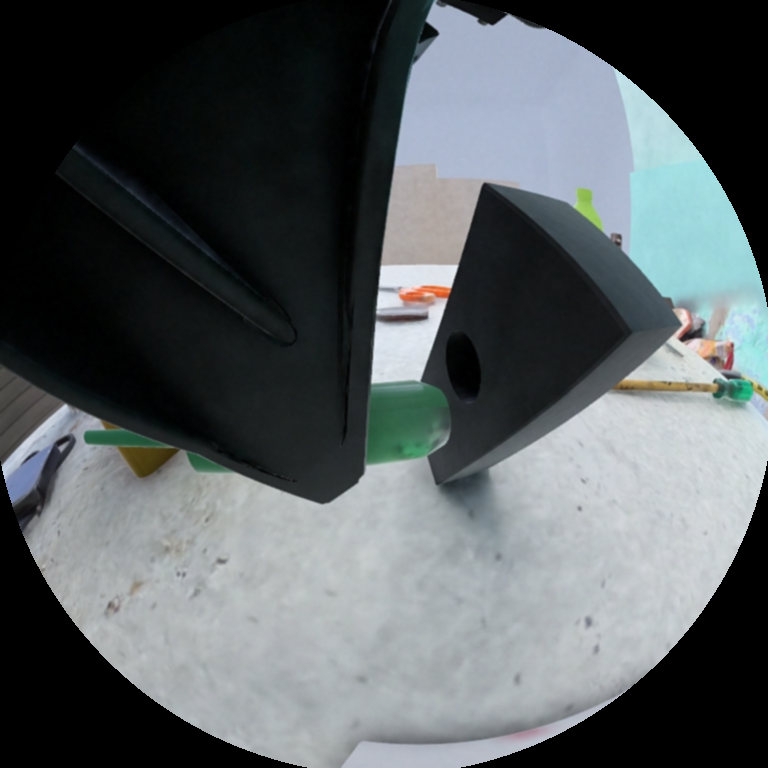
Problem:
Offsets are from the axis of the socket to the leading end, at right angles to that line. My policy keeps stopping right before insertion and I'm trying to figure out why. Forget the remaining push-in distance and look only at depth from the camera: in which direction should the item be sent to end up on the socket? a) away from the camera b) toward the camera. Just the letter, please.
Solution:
a

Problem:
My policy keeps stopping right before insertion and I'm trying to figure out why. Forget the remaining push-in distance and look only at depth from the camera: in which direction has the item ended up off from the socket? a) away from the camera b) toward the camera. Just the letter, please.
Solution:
b

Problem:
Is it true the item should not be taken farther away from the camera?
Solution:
No

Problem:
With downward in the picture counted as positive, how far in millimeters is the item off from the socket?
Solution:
+11.3 mm

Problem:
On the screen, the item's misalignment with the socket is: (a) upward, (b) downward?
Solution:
(b) downward

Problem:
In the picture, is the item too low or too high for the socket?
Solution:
It's too low in the picture.

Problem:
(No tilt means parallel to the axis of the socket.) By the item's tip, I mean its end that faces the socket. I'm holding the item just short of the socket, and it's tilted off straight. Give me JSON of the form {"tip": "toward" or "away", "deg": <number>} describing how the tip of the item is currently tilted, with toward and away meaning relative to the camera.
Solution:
{"tip": "away", "deg": 4}

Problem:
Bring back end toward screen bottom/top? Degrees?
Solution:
Toward screen bottom, 6°
